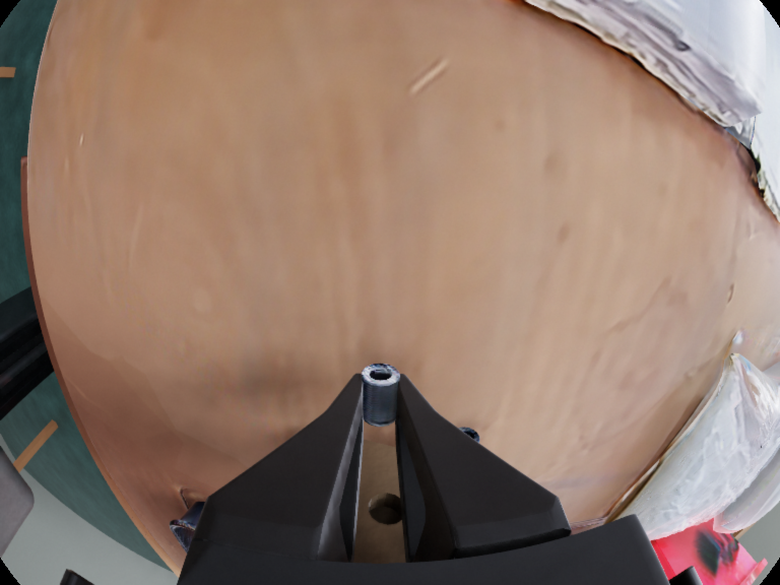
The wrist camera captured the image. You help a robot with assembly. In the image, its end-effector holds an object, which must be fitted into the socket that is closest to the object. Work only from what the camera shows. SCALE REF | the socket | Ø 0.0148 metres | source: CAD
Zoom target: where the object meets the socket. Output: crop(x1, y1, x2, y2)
crop(260, 310, 520, 570)
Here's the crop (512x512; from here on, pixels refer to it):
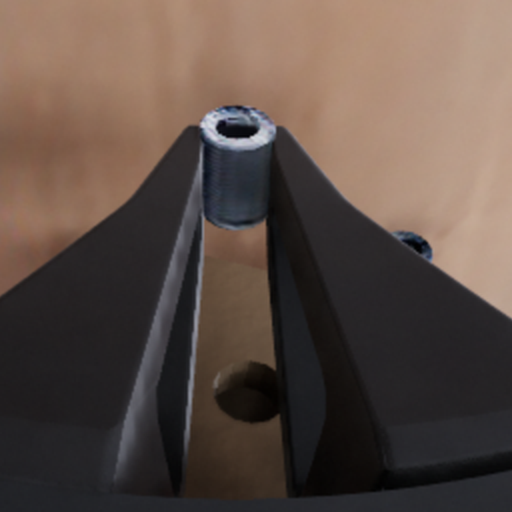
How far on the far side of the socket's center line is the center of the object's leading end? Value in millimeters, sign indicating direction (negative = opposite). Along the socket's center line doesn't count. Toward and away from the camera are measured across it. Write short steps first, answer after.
Leading end at [235, 207], socket at [250, 391]
Gap along the axis ≈ 32.1 mm
Pushed straight in, it lands at [216, 312]
Its miss has a component of 69.9 px farther from the camera
Scale that way ≈ 3.9 px/mm
Offset = 69.9 / 3.9 = 17.9 mm
Final answer: 17.9
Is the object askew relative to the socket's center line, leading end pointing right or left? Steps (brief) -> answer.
Leading end at [235, 207]
10 mm back along its center line: [236, 165]
If it were straight, that would be at [242, 166]
The difference has a component of 6.4 px left
At about 5.87 px/mm, that's 6.4 / 5.87 = 1.1 mm
Its back end leans asin(1.1 / 10) = 6° that way, so its leading end points right
Final answer: right
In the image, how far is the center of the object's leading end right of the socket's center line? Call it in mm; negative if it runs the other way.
-10.2
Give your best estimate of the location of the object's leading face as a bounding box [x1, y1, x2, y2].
[200, 184, 270, 232]
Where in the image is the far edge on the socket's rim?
[256, 361]
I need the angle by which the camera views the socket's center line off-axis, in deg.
31
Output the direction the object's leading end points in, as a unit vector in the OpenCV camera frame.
[-0.03, 0.93, 0.36]
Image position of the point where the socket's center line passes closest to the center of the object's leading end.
[279, 293]
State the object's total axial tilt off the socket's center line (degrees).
6
